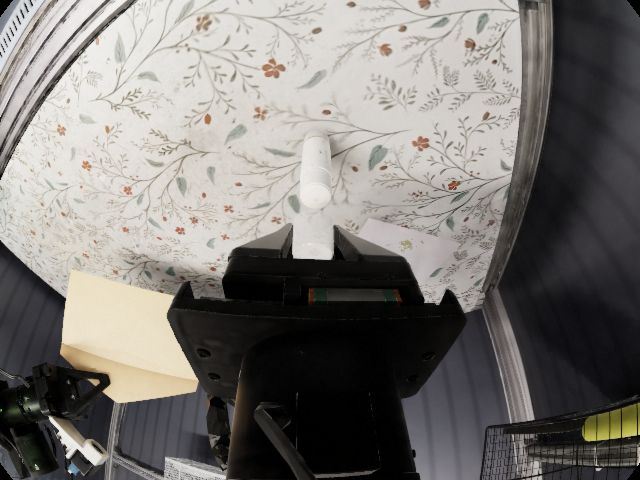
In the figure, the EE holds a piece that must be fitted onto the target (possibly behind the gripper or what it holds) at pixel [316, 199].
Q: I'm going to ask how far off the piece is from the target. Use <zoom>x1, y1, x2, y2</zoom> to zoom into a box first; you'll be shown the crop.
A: <zoom>270, 170, 390, 290</zoom>
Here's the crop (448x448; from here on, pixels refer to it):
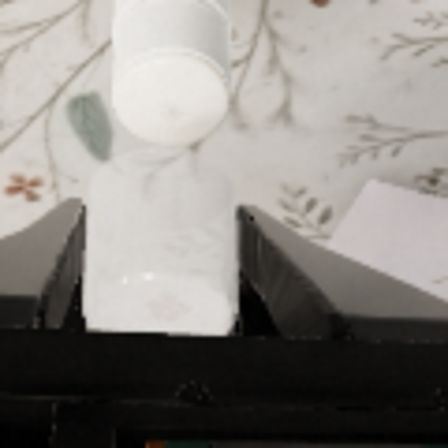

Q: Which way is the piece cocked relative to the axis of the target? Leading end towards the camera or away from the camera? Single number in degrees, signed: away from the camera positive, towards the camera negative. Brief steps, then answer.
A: If it were straight, the piece would be seen about 44° from end-on
It's seen about 54° from end-on
Its tail end leans 54 - 44 = 10° away from the camera, so its leading end points towards the camera
So: -10

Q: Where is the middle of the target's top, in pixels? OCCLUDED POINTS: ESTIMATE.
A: (171, 109)

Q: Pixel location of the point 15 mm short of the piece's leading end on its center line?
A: (160, 265)

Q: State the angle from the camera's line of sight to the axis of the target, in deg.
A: 39

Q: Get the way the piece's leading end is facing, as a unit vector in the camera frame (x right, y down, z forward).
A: [0.00, -0.84, 0.54]

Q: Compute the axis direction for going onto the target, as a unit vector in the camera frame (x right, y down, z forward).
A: [-0.01, -0.74, 0.67]

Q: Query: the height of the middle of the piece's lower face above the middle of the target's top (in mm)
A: 22.5

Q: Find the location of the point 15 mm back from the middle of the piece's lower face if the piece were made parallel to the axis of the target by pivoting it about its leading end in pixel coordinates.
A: (161, 255)

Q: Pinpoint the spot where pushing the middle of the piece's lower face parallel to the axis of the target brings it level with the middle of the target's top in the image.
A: (163, 111)
